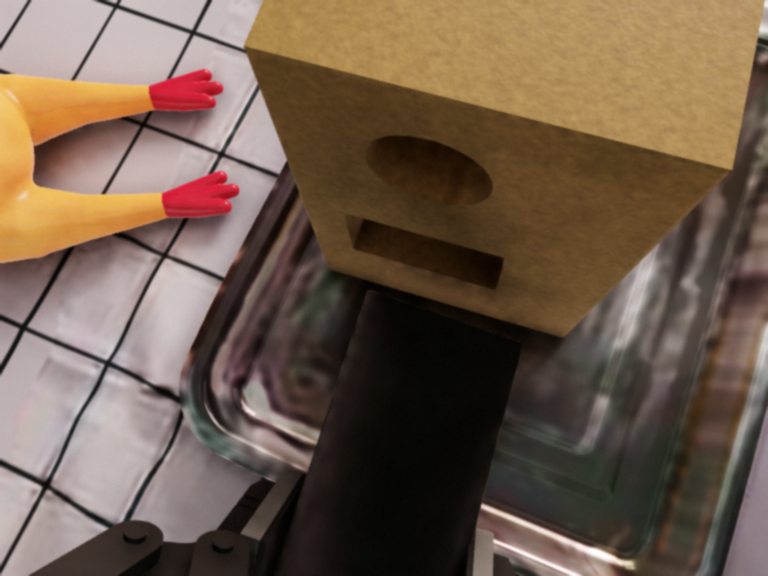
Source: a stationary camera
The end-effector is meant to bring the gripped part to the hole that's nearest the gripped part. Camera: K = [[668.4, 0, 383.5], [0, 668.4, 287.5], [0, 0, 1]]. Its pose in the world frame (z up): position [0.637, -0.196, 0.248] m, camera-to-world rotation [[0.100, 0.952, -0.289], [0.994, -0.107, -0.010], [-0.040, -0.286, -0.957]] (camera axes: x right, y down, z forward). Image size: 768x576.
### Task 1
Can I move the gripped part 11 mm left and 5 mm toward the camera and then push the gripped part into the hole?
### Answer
No. Swing the gripped part's tail end 5° away from the camera, pivoting on its leading end. Twist it 9° counterclockwise, as seen from its tail end. Then make that move, and guide it straight in.
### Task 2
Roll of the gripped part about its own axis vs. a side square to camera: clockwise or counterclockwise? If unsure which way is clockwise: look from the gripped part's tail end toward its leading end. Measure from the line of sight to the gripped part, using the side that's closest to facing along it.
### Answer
Clockwise
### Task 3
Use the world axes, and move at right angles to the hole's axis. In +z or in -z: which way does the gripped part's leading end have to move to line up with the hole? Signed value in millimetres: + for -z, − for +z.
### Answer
-6
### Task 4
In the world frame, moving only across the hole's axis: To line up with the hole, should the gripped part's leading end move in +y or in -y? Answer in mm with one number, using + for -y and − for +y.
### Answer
10
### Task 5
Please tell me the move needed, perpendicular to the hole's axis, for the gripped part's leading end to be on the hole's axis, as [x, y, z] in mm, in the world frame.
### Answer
[-4.2, -9.6, 5.9]
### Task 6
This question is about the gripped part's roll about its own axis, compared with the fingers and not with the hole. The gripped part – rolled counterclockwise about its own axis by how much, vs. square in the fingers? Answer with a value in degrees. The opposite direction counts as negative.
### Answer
-8
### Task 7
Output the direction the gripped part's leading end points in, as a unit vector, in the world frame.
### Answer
[-0.92, 0.39, -0.08]
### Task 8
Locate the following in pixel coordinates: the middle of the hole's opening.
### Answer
(423, 253)
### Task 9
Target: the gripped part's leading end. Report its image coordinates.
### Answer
(437, 327)
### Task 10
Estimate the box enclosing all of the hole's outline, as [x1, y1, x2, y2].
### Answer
[343, 212, 508, 290]
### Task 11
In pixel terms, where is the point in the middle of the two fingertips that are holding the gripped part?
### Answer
(378, 536)
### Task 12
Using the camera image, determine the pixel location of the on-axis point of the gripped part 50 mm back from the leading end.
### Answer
(389, 487)
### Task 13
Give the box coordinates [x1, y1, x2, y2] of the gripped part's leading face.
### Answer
[358, 287, 526, 362]
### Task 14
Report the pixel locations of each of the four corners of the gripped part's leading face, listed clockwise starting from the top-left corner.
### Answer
(368, 287), (526, 341), (497, 362), (358, 315)
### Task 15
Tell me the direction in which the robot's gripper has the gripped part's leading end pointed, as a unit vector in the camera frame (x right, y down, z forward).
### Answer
[0.30, -0.89, 0.34]
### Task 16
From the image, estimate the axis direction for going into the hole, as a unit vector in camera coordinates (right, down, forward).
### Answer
[0.30, -0.92, 0.26]
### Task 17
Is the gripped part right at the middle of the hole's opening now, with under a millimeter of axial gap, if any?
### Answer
No
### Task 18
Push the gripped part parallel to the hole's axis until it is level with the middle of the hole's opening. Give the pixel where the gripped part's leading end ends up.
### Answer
(455, 268)
